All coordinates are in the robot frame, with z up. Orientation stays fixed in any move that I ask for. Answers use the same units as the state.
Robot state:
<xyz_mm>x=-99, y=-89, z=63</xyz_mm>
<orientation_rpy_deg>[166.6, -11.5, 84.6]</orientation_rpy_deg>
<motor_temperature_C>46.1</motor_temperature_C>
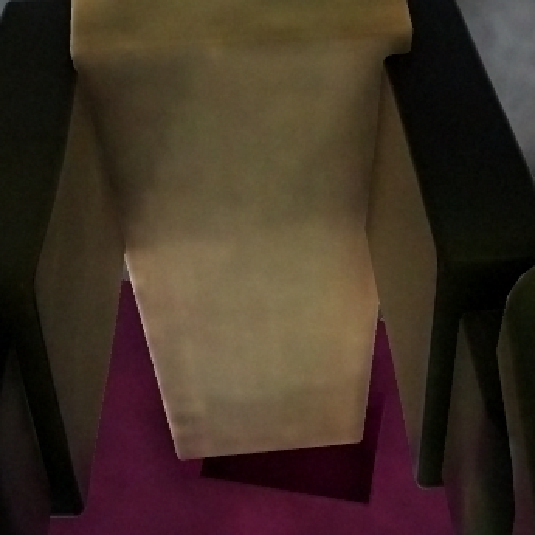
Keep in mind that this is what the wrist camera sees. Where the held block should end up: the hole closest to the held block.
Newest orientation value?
[166.6, -11.5, 84.6]
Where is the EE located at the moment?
x=-99, y=-89, z=63
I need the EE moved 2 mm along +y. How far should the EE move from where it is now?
x=0, y=2, z=0
